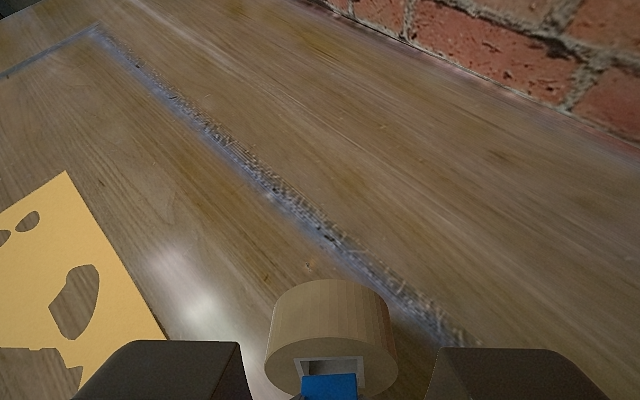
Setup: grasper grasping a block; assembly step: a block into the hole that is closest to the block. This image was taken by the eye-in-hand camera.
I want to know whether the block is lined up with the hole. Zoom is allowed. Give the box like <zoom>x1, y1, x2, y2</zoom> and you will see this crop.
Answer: <zoom>250, 290, 360, 400</zoom>
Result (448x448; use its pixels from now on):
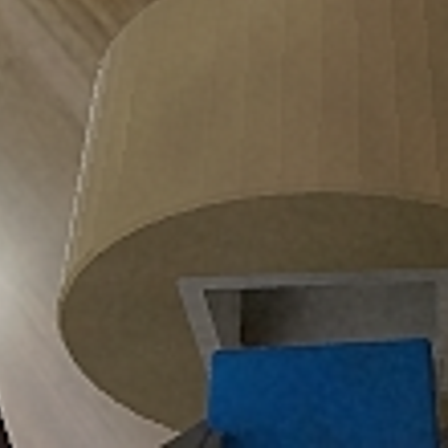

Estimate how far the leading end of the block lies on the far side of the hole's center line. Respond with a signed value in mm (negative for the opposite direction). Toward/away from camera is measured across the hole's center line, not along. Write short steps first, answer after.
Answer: Leading end at (332, 393), hole at (330, 342)
Gap along the axis ≈ 7.4 mm
Pushed straight in, it lands at (332, 328)
Its miss has a component of 14.0 px toward the camera
Scale that way ≈ 3.91 px/mm
Offset = 14.0 / 3.91 = 3.6 mm
Answer: -3.6

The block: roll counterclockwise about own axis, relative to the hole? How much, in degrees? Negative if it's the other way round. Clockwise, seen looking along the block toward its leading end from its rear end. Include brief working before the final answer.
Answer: Across its leading end, its midline runs from (228, 399) to (438, 387)
Matched to the hole, that would run from (228, 397) to (439, 388)
So it's rolled about 2° counterclockwise
Answer: 2

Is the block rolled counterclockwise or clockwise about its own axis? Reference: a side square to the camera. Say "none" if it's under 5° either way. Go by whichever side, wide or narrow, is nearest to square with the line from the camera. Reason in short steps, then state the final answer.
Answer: Across its leading end, its midline runs from (228, 399) to (438, 387)
Square to the camera, that would run from (227, 393) to (439, 393)
So it's rolled about 7° counterclockwise
Answer: Counterclockwise

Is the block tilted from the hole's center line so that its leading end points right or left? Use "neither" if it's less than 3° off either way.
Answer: neither

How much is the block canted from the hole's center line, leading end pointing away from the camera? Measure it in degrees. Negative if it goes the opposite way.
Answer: 0

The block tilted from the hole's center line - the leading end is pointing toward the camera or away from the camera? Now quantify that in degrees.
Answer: 0°
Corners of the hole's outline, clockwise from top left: (202, 289), (436, 281), (447, 390), (235, 396)
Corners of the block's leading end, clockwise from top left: (209, 348), (430, 334), (446, 434), (246, 445)
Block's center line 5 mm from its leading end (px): (333, 440)
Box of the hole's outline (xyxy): [202, 281, 447, 396]
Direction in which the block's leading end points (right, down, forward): [0.01, -0.57, 0.82]
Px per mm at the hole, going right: 8.0
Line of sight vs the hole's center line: 65°
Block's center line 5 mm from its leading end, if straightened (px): (333, 440)
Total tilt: 1°
